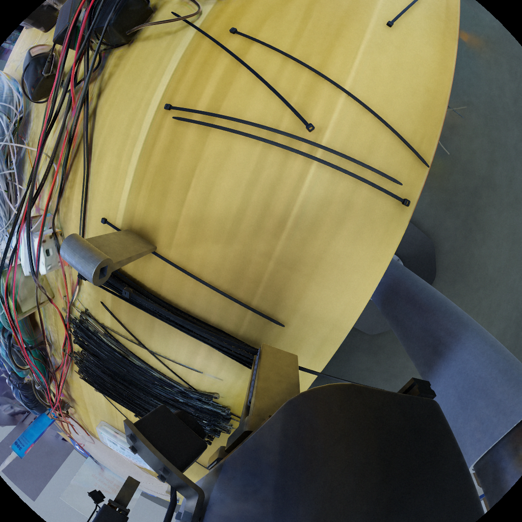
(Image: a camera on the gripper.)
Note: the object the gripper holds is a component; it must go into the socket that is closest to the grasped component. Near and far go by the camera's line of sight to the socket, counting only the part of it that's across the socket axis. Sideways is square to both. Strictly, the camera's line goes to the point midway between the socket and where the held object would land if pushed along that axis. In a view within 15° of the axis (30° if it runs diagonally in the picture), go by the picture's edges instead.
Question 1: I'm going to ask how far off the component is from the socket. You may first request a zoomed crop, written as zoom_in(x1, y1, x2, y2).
zoom_in(80, 240, 180, 340)
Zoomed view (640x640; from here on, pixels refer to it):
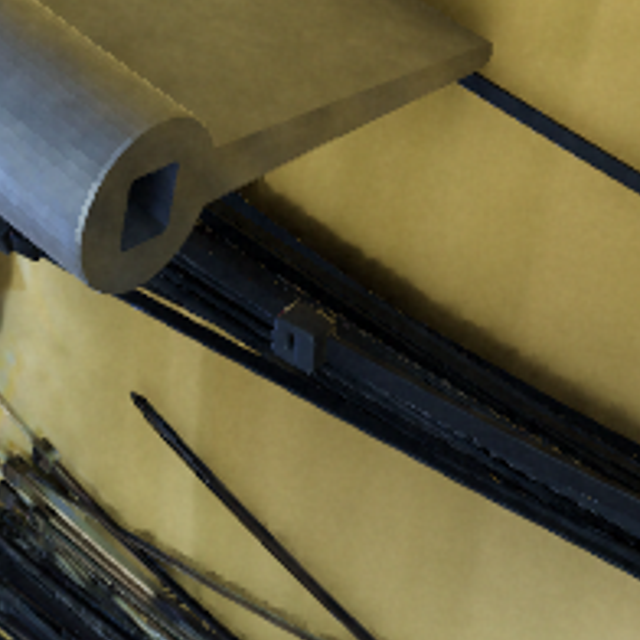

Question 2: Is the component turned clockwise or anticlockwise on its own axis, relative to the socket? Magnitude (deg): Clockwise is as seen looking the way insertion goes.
Unclear from this view: probably between 8° clockwise and 22° anticlockwise. A closer look or another angle would help.

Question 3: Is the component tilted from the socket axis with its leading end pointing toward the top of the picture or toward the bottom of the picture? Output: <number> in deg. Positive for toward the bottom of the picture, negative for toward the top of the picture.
5

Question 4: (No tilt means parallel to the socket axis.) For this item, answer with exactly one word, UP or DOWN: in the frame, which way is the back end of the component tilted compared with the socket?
UP

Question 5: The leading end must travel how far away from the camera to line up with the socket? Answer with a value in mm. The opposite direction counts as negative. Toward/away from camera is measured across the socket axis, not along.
-5.3

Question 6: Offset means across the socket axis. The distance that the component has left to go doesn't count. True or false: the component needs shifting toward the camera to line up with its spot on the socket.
True
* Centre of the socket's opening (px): (149, 206)
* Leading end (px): (282, 325)
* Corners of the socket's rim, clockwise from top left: (130, 181), (180, 159), (166, 230), (118, 254)
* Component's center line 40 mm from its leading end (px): (624, 506)
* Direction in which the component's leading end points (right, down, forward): [-0.92, -0.40, -0.03]
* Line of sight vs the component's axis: 64°
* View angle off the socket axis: 58°
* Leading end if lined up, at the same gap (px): (273, 297)
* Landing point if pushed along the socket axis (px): (160, 236)
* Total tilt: 5°
